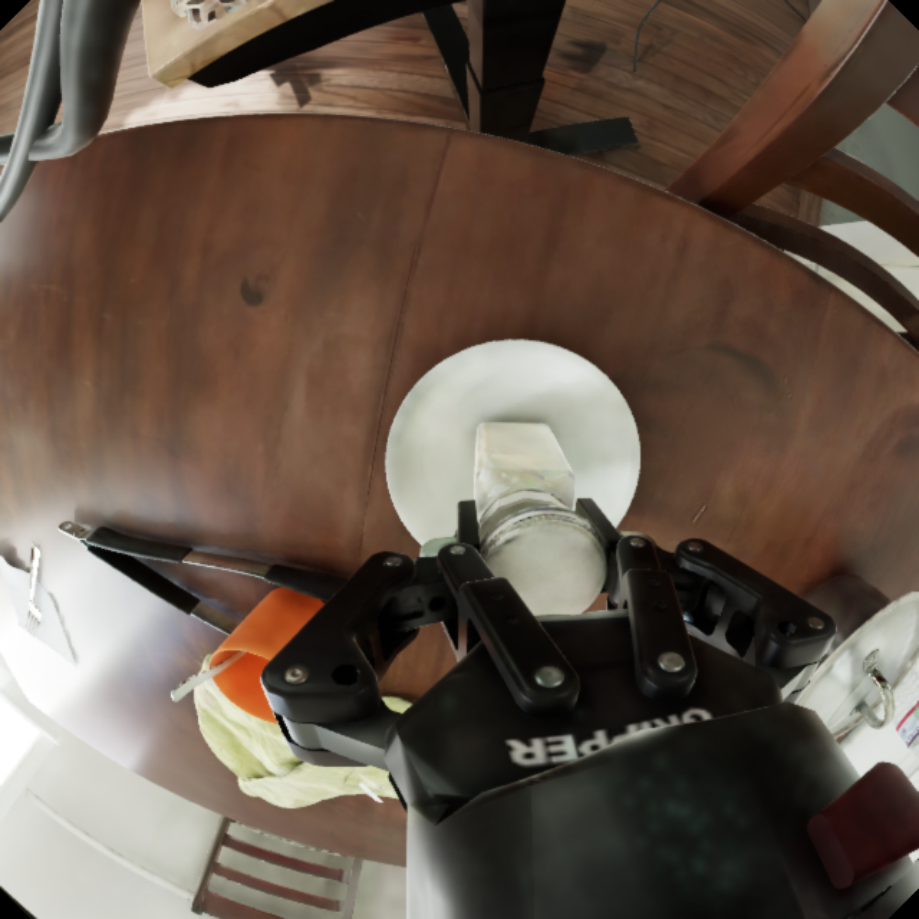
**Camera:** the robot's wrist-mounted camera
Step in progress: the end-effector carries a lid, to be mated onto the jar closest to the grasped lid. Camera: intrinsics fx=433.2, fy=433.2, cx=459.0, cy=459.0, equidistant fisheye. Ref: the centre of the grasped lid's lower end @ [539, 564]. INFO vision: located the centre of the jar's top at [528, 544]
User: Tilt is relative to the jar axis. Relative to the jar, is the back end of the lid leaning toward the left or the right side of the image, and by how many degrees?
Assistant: Toward the right side, 3.3 degrees
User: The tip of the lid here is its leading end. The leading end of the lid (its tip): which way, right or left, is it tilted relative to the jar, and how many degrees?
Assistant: Left, 3.3°
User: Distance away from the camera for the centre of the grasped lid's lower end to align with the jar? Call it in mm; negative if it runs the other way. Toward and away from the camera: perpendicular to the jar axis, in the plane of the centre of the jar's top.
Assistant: +2.1
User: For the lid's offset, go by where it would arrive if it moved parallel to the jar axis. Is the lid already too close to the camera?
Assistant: Yes
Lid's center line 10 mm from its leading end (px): [544, 580]
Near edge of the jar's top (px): [519, 499]
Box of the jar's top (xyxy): [477, 498, 577, 584]
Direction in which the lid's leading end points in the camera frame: [0.00, -0.32, 0.95]
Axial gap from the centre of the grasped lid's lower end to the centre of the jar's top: 17.4 mm
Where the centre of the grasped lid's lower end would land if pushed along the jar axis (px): [534, 538]
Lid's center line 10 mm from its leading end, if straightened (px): [542, 581]
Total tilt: 3.4°
